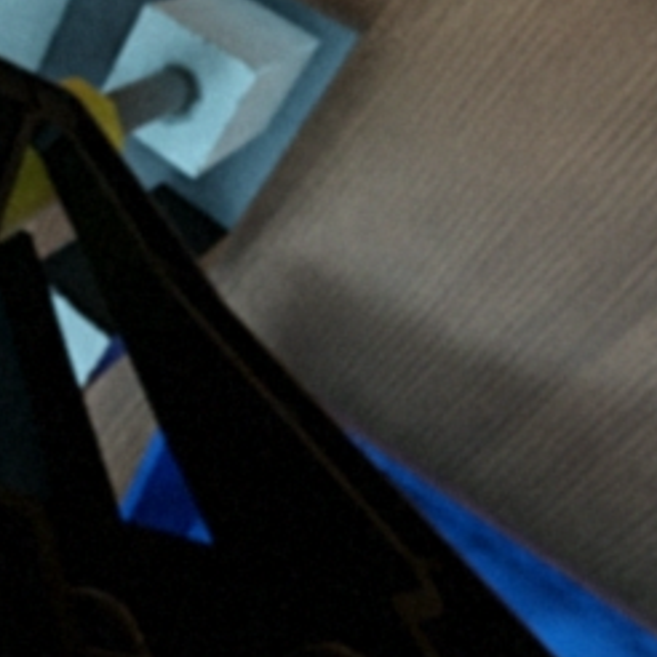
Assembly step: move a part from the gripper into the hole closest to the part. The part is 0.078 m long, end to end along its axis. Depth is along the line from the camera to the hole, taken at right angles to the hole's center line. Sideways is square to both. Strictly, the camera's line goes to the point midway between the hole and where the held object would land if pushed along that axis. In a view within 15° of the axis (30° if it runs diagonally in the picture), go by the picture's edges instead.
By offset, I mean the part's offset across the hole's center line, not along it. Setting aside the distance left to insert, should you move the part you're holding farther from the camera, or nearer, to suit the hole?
Farther
